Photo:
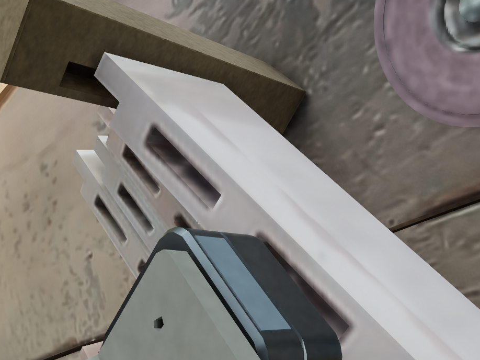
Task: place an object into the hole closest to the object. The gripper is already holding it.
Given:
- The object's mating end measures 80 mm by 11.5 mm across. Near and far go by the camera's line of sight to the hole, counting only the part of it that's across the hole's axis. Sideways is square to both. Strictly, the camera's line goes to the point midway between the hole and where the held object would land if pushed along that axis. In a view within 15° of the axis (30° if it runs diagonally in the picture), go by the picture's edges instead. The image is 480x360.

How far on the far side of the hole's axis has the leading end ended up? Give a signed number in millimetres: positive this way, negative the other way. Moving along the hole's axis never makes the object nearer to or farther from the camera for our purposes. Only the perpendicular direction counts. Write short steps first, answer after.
Leading end at (165, 80), hole at (136, 93)
Gap along the axis ≈ 9.0 mm
Pushed straight in, it lands at (156, 71)
Its miss has a component of 0.1 px away from the camera
Scale that way ≈ 1.59 px/mm
Offset = 0.1 / 1.59 = 0.1 mm
So: 0.1
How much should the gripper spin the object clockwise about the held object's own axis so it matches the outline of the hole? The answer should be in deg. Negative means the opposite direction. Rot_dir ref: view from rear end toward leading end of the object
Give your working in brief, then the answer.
Across its leading end, its midline runs from (160, 90) to (170, 69)
Matched to the hole, that would run from (160, 90) to (170, 70)
So it's rolled about 1° counterclockwise
So: 1
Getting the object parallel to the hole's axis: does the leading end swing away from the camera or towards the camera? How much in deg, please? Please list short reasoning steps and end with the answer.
If it were straight, the object would be seen about 42° from end-on
It's seen about 48° from end-on
Its rear end leans 48 - 42 = 6° away from the camera, so its leading end points towards the camera
So: away, 6 deg
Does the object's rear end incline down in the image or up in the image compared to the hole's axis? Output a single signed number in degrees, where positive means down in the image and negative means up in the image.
1
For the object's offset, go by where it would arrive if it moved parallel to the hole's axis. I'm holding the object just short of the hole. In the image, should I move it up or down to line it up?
down
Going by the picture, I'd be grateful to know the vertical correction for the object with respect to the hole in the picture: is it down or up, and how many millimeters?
Down, 14.3 mm
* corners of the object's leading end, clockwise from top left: (104, 52), (223, 84), (213, 102), (93, 75)
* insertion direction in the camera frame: [-0.61, -0.59, 0.52]
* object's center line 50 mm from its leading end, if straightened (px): (224, 132)
